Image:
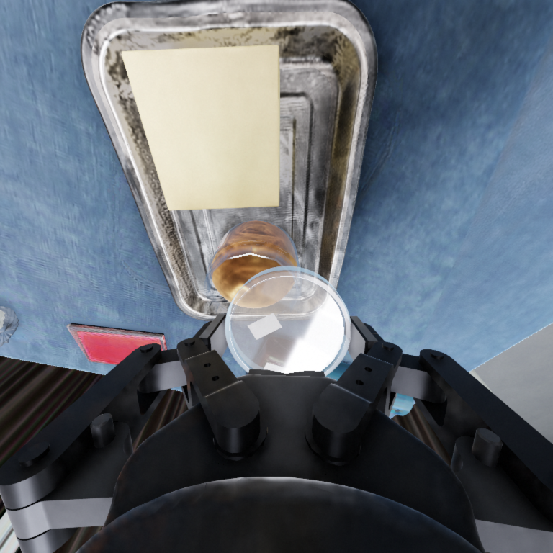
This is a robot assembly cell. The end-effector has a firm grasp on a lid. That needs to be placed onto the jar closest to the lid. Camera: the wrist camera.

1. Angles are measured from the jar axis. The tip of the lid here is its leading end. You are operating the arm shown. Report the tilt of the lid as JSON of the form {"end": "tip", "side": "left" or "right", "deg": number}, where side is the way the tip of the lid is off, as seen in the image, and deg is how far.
{"end": "tip", "side": "right", "deg": 5}
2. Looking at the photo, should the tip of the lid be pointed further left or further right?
It should be pointed further left.
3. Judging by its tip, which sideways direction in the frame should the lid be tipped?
Left
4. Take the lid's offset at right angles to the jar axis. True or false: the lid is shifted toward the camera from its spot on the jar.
False
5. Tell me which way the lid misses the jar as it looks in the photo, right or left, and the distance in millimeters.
Right, 27.1 millimeters
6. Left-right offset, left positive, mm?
-27.1 mm
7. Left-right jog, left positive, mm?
27.1 mm
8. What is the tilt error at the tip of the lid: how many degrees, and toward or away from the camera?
21° away from the camera
